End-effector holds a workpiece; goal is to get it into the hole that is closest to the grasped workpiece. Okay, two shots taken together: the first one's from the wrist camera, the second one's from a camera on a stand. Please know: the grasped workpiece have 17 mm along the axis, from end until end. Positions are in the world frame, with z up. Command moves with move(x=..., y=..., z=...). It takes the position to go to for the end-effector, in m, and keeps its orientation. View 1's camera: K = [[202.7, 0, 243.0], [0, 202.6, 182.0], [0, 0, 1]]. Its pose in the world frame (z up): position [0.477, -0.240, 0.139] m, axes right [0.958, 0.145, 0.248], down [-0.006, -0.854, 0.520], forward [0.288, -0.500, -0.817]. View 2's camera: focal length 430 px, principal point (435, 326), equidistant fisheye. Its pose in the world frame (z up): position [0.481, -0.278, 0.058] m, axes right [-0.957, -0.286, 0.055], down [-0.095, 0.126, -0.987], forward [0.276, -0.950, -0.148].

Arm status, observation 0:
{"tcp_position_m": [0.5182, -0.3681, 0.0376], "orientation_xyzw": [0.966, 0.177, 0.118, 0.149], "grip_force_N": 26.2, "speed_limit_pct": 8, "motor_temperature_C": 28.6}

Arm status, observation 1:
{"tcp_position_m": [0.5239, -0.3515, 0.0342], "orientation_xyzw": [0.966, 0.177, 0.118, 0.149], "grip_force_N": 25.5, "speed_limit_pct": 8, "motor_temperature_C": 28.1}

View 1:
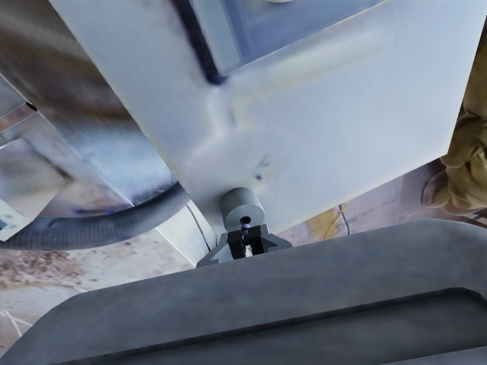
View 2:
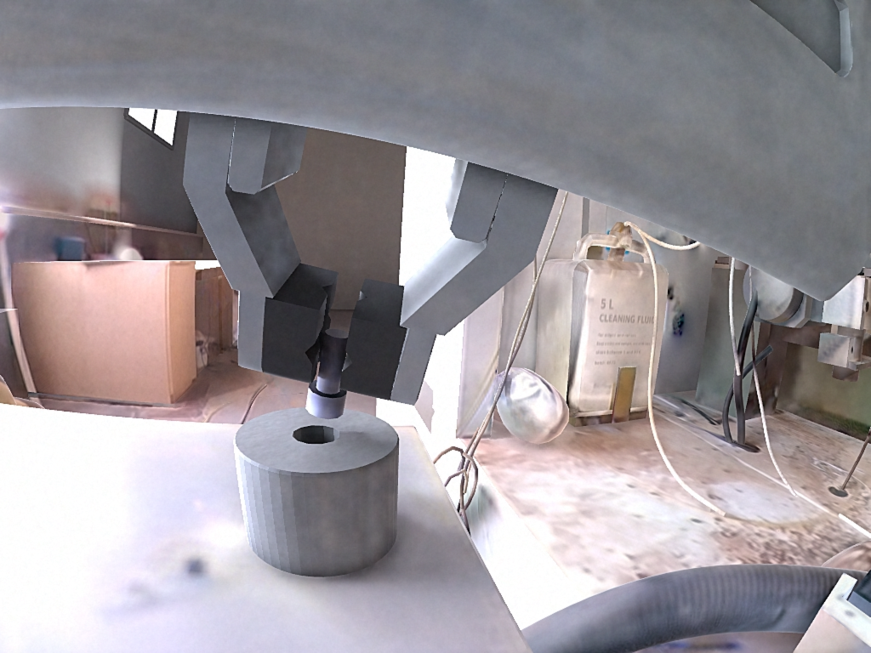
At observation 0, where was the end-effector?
[0.5182, -0.3681, 0.0376]
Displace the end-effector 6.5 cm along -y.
move(x=0.5239, y=-0.4165, z=0.0342)
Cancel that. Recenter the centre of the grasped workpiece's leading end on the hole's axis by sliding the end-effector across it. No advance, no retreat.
move(x=0.5241, y=-0.3483, z=0.0342)
